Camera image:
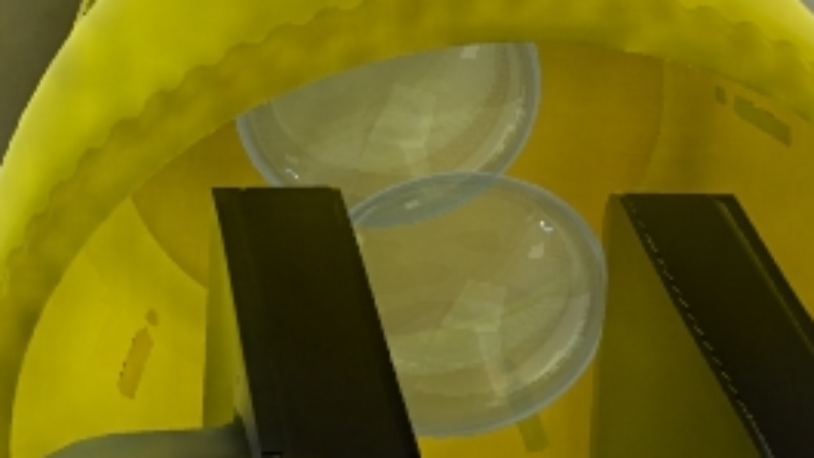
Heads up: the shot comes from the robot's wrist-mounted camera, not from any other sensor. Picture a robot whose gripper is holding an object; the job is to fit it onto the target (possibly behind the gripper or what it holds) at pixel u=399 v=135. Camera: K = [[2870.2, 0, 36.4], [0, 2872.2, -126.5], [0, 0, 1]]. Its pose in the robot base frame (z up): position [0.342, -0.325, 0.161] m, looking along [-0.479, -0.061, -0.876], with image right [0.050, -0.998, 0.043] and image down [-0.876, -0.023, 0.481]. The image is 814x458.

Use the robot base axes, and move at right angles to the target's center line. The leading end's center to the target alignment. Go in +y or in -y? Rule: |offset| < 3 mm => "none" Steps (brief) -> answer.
Move right ≈ -0.4 mm, along [0.33, -0.95, 0.00]
Move away from the camera ≈ -2.5 mm, along [-0.95, -0.33, 0.00]
y: -0.4 × -0.95 + -2.5 × -0.33 = 1.2 mm
Answer: none
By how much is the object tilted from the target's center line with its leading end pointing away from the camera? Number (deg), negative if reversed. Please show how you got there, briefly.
If it were straight, the object would be seen about 38° from end-on
It's seen about 47° from end-on
Its back end leans 47 - 38 = 9° away from the camera, so its leading end points toward the camera
Answer: -9
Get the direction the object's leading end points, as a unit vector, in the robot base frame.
[0.16, -0.01, -0.99]
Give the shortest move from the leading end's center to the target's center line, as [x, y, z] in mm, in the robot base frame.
[2.2, 1.2, 0.0]
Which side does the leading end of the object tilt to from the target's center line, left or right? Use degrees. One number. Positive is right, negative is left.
4
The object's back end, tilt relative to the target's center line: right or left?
Left
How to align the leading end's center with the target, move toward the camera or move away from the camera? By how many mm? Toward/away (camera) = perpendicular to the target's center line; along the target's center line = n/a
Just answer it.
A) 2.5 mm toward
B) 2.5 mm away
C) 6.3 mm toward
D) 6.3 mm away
A
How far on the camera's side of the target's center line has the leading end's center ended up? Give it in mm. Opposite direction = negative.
-2.5
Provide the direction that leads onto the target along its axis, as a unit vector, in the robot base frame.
[0.00, 0.00, -1.00]
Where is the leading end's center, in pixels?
(445, 274)
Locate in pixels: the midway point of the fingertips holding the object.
(455, 346)
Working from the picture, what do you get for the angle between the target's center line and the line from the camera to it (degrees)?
35 degrees
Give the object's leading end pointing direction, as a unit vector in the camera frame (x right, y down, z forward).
[-0.02, -0.62, 0.79]
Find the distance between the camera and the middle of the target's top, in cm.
18.4 cm
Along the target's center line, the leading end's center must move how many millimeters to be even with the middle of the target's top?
11.7 mm
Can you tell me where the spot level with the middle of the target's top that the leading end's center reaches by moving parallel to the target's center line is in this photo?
(414, 164)
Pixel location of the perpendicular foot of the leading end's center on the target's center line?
(429, 244)
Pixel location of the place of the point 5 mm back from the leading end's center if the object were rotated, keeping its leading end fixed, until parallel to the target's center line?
(459, 326)
